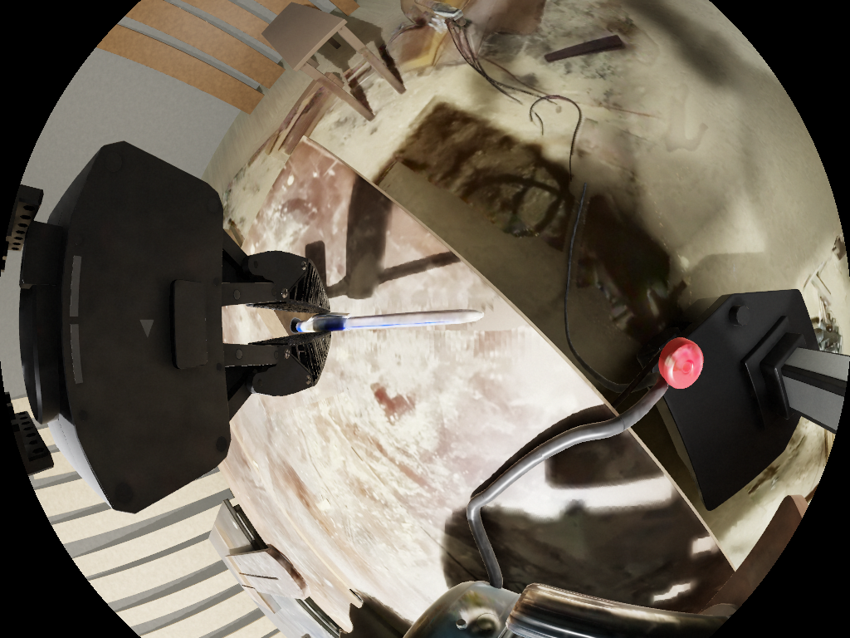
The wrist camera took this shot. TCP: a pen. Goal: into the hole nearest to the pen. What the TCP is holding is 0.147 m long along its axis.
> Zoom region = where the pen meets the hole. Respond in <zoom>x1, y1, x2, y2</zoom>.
<zoom>280, 290, 380, 390</zoom>
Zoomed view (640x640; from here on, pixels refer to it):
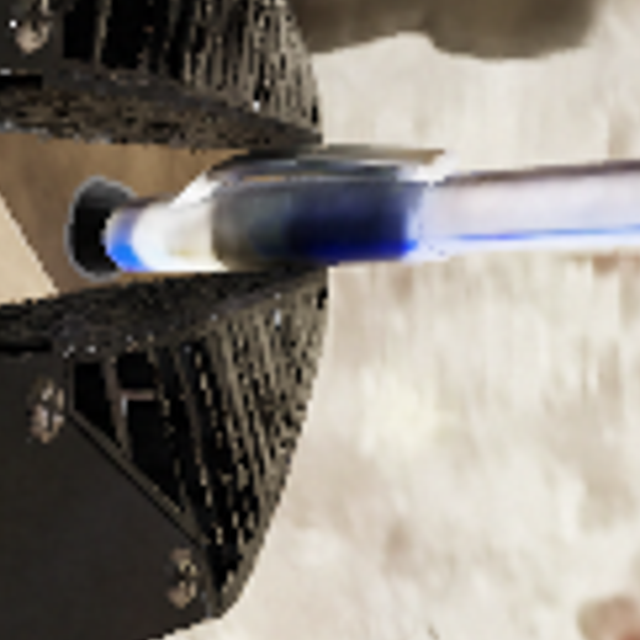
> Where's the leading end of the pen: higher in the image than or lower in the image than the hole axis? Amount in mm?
0 mm
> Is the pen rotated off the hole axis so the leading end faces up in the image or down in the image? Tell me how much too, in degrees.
0 degrees
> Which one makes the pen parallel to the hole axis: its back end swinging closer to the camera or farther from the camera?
Farther
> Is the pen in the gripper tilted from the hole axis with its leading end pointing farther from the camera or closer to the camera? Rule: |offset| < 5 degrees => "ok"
Farther
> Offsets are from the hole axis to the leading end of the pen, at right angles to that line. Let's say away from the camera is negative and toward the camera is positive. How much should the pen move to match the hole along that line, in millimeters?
+2 mm
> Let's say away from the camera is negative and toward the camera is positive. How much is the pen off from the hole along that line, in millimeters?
-2 mm
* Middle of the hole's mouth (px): (105,231)
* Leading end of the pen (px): (128,233)
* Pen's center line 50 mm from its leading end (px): (387,218)
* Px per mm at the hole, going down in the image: 8.4
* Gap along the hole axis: 2 mm
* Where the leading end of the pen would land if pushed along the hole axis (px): (120,233)
